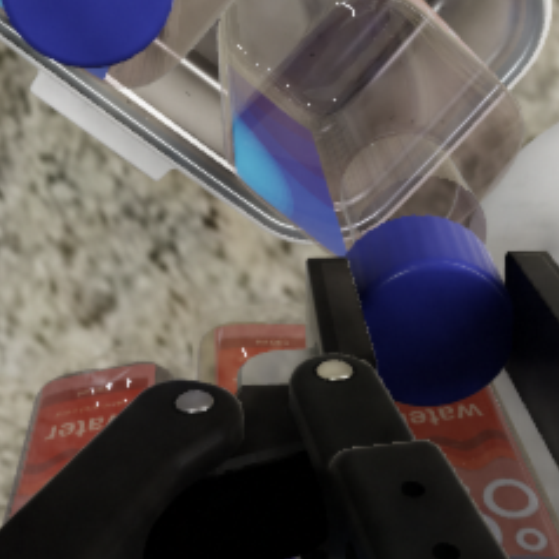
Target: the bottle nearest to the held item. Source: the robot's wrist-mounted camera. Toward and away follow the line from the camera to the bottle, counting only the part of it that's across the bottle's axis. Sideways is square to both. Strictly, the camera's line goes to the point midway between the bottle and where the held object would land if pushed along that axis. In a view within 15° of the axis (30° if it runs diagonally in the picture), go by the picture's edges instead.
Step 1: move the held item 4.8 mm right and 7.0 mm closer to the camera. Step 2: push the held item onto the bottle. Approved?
Yes. It's already straight, so go ahead.
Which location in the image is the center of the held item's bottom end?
(415, 288)
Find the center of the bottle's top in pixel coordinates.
(420, 237)
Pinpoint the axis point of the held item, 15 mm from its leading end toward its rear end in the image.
(431, 332)
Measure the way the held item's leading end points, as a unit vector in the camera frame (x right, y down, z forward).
[-0.02, -0.31, 0.95]
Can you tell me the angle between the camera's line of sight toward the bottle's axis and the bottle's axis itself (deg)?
31°
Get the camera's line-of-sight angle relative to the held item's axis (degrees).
32°
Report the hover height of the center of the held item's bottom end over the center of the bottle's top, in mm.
4.6 mm
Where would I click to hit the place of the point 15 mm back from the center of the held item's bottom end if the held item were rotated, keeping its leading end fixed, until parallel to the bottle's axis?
(433, 333)
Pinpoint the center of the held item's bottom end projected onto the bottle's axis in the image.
(426, 248)
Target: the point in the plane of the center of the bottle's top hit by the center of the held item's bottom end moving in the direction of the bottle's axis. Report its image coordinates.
(410, 275)
